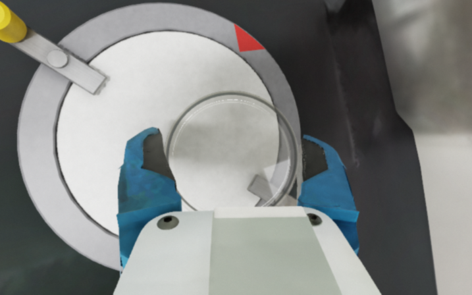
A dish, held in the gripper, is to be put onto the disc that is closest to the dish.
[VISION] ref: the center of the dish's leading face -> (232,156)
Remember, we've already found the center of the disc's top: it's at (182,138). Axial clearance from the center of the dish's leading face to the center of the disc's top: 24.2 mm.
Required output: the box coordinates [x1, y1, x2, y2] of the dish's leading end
[171, 99, 291, 218]
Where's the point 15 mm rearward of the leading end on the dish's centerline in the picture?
(232,154)
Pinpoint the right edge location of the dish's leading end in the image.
(291,153)
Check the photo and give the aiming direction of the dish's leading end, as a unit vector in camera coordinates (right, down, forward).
[-0.06, 0.18, 0.98]
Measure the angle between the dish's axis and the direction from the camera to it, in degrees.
6°
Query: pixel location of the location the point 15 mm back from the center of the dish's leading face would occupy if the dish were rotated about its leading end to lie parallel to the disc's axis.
(238,157)
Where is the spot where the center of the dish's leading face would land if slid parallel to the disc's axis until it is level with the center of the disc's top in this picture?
(224,154)
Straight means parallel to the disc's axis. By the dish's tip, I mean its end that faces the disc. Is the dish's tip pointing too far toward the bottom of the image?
Yes
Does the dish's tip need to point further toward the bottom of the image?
No
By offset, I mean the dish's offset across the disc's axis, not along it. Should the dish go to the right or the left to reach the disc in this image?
The left
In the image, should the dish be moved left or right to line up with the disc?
Left
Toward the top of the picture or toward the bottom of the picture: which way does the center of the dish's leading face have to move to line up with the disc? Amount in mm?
Up, 13 mm
